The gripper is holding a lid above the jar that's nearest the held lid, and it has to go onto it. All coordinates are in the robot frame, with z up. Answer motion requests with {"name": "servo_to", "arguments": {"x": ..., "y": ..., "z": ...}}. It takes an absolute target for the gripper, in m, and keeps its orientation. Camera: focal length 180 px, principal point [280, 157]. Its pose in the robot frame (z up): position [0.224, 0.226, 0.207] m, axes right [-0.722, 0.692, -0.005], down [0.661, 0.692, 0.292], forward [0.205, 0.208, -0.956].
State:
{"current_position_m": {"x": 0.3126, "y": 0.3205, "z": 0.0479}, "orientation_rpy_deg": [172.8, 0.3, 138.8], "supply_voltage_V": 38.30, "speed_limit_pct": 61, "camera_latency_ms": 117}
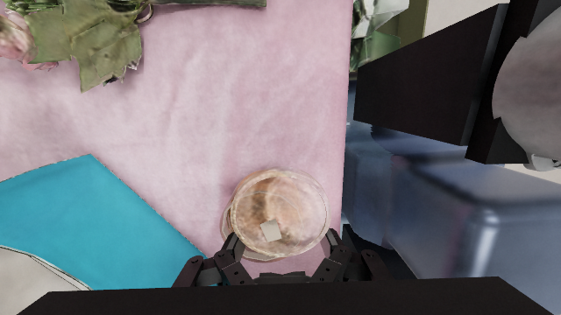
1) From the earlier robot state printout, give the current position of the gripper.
{"x": 0.3126, "y": 0.3205, "z": 0.0479}

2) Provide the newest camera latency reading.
117 ms
